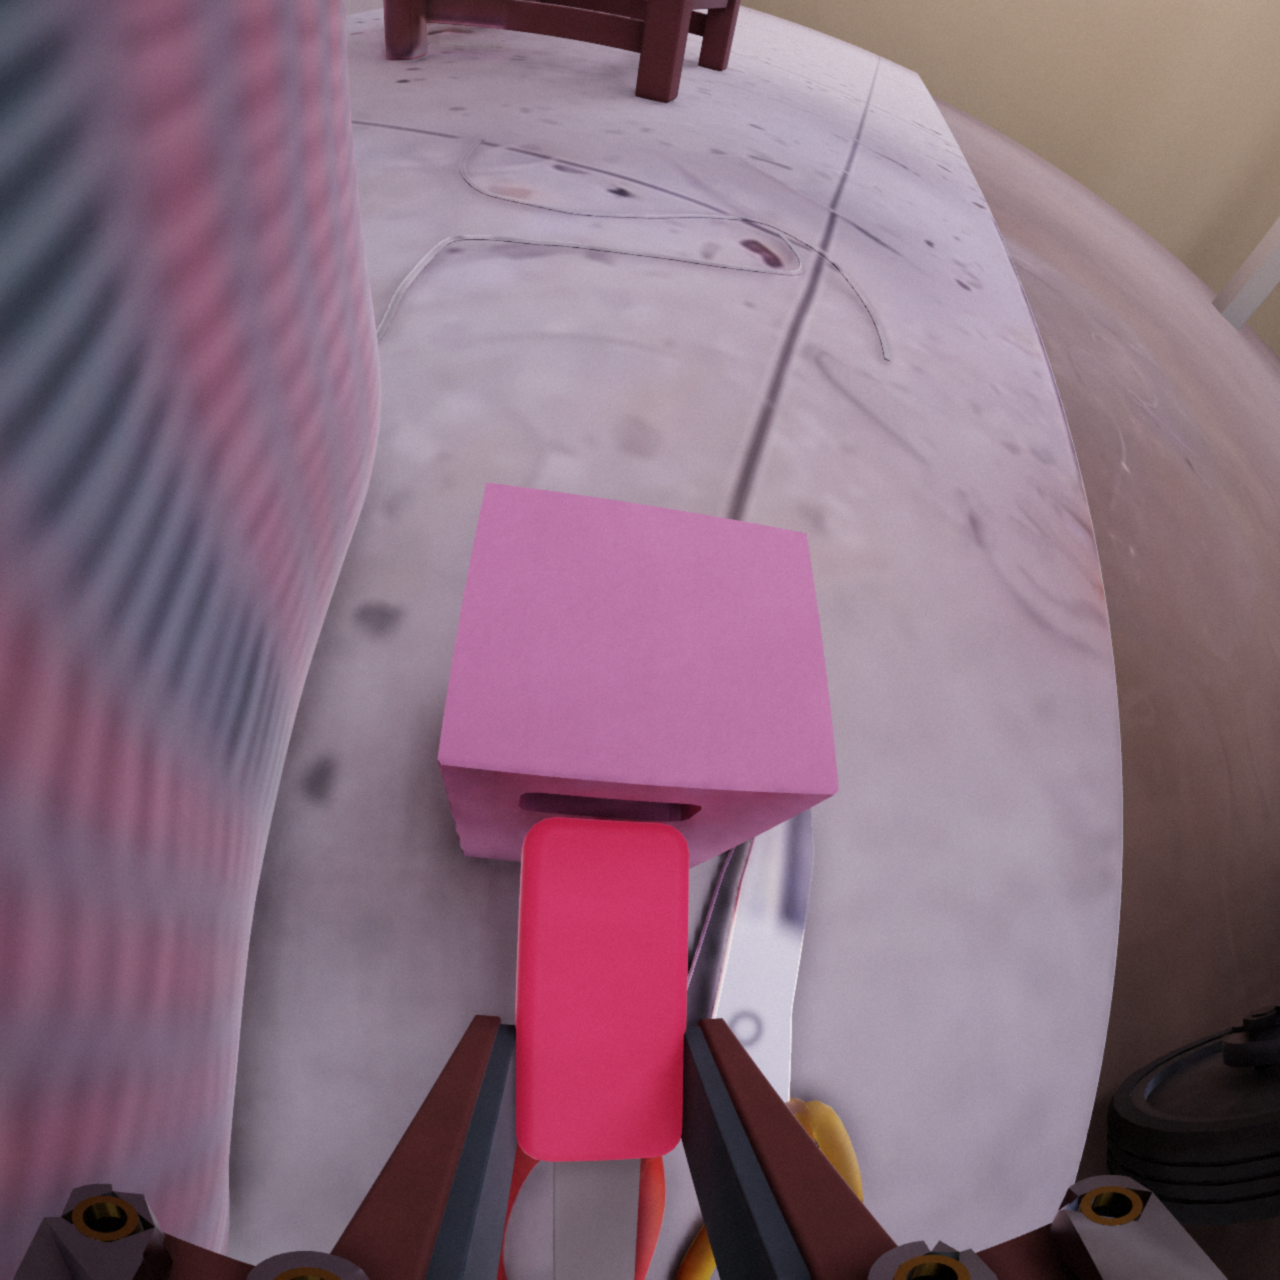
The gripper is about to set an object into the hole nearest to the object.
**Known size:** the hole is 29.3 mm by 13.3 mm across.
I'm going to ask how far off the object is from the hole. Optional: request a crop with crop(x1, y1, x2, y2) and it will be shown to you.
crop(380, 610, 1050, 1280)
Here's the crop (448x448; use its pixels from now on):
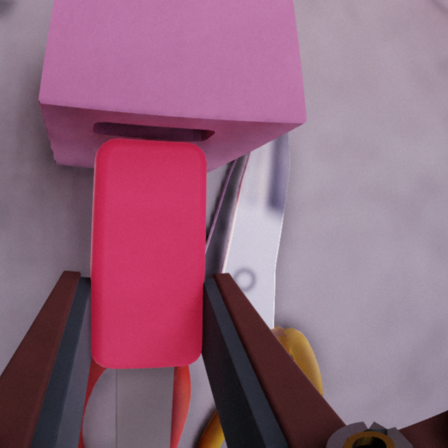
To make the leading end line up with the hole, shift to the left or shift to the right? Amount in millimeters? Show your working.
Leading end at (151, 141), hole at (153, 132)
Gap along the axis ≈ 1.8 mm
Pushed straight in, it lands at (151, 134)
Its miss has a component of 1.6 px to the left
Scale that way ≈ 4.06 px/mm
Offset = 1.6 / 4.06 = 0.4 mm
Final answer: 0.4 mm right
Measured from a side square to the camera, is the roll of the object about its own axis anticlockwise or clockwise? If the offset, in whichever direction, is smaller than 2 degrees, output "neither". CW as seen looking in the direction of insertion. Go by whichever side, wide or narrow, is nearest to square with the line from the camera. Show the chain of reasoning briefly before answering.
Across its leading end, its midline runs from (102, 138) to (197, 144)
Square to the camera, that would run from (102, 139) to (199, 143)
So it's rolled about 11° clockwise
Final answer: clockwise
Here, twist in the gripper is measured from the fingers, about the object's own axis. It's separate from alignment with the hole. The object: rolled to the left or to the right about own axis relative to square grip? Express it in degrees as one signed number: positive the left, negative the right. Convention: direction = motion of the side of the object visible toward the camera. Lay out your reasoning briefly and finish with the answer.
Across its leading end, its midline runs from (102, 138) to (197, 144)
Square in the fingers, that would run from (102, 139) to (199, 143)
So it's rolled about 9° to the right
Final answer: -9
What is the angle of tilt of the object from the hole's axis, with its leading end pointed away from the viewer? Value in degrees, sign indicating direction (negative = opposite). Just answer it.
-6
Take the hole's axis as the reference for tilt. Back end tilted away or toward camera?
away
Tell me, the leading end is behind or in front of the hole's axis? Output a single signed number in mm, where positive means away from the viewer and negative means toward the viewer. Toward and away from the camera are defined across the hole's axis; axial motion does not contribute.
2.3
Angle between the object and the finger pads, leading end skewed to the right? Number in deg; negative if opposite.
1
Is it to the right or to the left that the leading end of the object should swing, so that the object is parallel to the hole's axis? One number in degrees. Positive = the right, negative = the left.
0
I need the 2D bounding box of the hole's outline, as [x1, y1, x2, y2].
[92, 120, 218, 142]
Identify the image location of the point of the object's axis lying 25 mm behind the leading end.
(148, 241)
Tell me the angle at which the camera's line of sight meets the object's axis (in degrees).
84
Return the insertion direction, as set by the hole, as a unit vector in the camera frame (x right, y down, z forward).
[0.02, -0.88, 0.48]
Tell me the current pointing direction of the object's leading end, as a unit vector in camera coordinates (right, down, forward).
[0.02, -0.92, 0.38]
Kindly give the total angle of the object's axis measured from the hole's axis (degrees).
6
